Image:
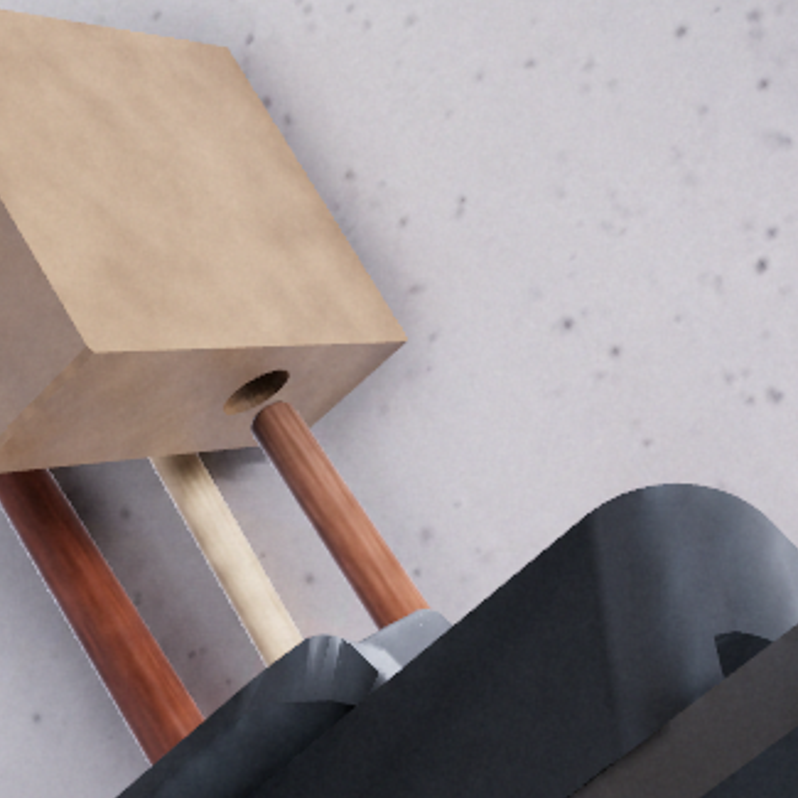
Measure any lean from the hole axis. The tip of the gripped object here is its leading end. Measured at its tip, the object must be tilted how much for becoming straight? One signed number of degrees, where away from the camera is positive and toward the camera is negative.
-5°
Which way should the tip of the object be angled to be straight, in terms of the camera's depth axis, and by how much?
Toward the camera, 5°
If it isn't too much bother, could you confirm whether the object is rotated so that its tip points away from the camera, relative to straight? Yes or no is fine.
Yes
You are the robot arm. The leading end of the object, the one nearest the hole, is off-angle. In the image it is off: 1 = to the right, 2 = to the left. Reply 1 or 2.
2
